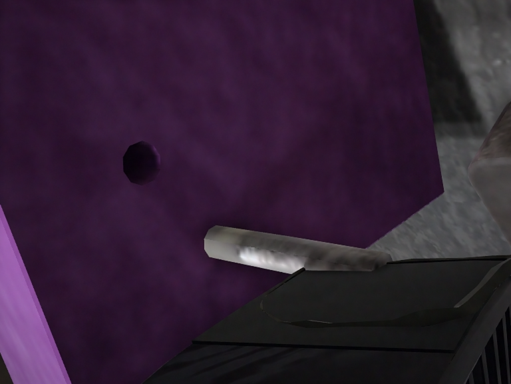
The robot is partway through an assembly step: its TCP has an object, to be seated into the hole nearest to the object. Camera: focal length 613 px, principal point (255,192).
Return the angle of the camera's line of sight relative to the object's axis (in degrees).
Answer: 42
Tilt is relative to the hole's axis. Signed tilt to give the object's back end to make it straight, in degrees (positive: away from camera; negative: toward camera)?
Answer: -3°
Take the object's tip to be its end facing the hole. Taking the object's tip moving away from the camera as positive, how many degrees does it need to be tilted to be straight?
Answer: 3°
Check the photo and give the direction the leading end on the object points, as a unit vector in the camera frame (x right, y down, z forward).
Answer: [-0.70, -0.07, 0.71]
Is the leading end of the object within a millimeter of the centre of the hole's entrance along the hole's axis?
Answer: Yes
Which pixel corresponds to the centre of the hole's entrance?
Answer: (142,163)
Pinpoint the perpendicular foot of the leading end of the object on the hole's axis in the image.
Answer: (143,163)
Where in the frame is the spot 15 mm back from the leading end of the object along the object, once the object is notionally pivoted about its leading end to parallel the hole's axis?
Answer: (287,256)
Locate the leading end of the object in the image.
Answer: (216,241)
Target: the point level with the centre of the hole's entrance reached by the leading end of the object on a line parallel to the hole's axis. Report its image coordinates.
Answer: (214,241)
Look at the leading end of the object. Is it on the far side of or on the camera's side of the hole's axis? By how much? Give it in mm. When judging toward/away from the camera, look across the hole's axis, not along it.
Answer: 14.1 mm to the far side
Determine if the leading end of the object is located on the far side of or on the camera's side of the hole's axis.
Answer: Far side
